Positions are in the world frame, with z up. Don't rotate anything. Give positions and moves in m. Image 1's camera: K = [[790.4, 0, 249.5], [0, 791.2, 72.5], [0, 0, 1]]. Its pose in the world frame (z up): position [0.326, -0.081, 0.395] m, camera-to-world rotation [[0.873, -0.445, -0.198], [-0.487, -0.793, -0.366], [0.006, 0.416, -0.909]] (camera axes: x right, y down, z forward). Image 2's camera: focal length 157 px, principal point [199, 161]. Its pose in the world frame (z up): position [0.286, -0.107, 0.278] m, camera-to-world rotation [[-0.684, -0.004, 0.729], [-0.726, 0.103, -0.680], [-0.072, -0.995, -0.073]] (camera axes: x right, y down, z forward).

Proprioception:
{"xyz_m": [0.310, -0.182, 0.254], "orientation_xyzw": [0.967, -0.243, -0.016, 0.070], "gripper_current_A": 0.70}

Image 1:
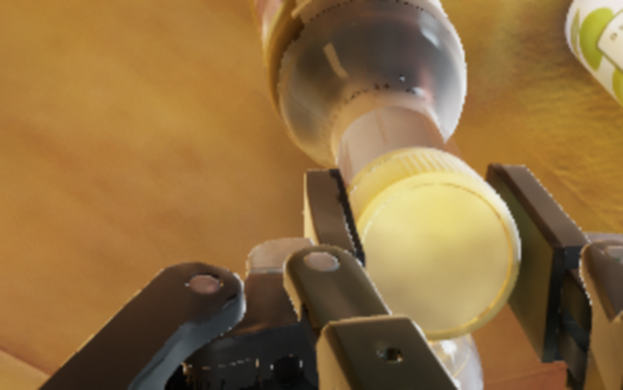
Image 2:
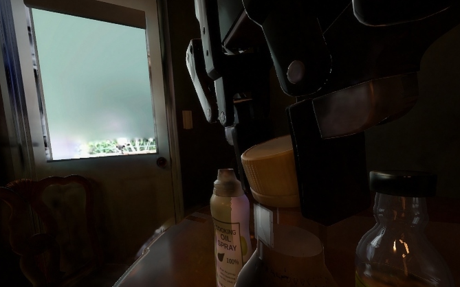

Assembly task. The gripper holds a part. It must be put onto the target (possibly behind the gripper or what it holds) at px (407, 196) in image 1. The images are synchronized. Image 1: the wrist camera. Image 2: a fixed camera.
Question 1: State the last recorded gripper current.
0.70 A
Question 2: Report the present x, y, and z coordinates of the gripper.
[0.310, -0.182, 0.254]
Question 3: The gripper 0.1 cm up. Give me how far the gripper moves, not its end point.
[0.000, 0.000, 0.001]
